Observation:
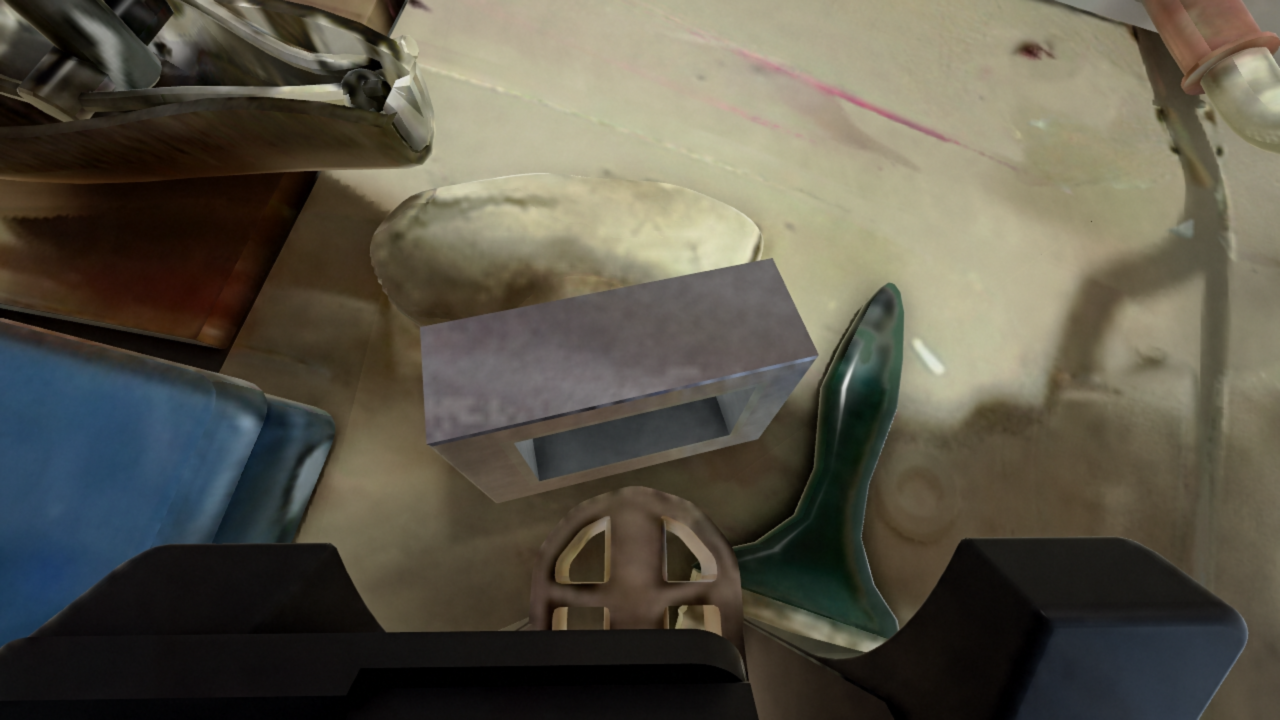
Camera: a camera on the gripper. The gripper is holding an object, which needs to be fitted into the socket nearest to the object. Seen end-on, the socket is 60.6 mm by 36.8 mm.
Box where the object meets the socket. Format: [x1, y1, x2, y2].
[380, 240, 840, 700]
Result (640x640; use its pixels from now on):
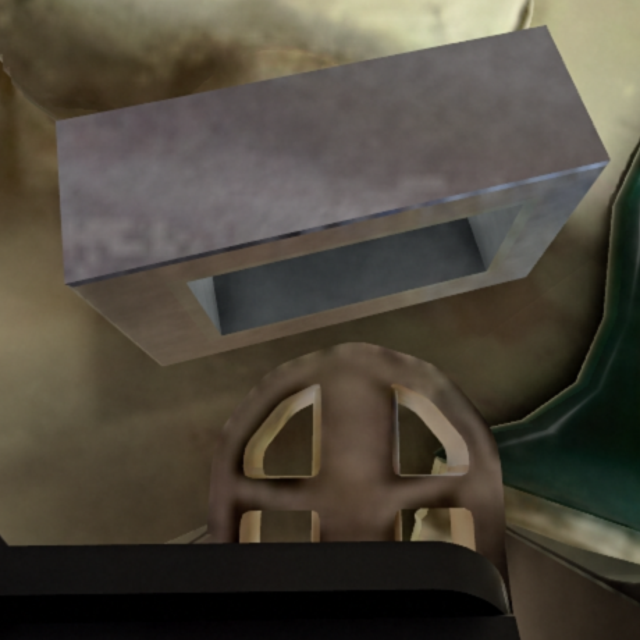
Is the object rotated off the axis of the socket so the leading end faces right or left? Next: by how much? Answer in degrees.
14° right
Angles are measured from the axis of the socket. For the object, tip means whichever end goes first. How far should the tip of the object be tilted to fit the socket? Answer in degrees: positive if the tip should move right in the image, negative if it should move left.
-14°
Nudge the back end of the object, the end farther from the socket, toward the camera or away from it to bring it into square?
Toward the camera
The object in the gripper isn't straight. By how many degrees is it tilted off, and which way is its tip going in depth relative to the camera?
3°, tip toward the camera
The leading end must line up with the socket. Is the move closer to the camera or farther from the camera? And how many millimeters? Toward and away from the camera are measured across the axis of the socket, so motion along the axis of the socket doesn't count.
34.3 mm closer
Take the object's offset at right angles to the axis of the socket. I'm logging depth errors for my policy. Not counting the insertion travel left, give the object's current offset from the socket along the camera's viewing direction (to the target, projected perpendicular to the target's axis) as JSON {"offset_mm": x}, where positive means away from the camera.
{"offset_mm": 34.3}
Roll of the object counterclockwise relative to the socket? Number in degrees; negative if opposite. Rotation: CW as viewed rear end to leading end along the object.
1
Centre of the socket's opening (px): (358, 276)
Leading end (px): (354, 354)
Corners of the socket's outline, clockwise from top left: (185, 282), (523, 204), (486, 271), (221, 335)
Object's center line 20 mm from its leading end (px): (355, 445)
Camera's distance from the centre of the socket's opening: 13.7 cm
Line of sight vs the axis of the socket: 72°
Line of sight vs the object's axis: 81°
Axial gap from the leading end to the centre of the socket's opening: 7.5 mm
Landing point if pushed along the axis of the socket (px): (347, 324)
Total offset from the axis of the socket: 34.7 mm
